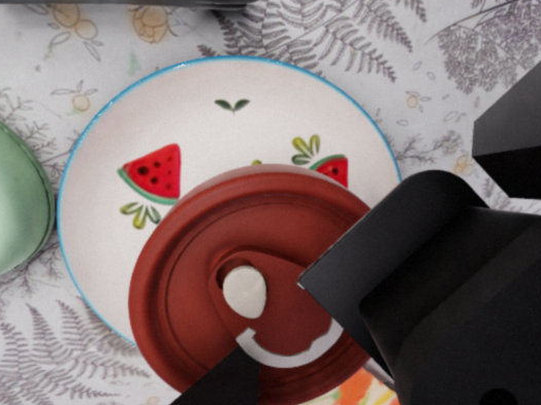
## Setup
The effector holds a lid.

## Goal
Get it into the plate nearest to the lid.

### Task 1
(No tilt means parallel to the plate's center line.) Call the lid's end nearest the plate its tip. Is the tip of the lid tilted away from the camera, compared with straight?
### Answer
Yes
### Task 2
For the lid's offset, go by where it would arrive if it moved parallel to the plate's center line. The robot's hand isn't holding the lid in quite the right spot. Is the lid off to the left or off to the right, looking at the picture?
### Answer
It's off to the right.
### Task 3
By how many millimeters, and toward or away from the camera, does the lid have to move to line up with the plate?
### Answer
4.9 mm toward the camera.
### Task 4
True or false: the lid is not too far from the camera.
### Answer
False
